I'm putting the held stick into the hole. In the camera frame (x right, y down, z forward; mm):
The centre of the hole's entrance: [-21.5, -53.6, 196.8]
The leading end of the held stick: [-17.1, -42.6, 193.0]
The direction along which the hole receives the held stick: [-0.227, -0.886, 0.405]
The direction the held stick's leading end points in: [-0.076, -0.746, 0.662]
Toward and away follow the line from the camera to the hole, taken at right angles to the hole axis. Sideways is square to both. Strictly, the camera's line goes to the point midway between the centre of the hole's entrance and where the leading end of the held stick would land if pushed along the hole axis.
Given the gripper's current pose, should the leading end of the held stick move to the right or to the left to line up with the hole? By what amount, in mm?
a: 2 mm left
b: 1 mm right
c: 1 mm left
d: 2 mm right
a
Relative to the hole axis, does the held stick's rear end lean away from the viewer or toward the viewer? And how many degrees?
Toward, 18°
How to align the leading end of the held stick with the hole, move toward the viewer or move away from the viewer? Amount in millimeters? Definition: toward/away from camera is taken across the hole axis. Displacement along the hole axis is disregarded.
Toward, 1 mm
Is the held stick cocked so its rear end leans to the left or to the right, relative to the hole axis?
Left
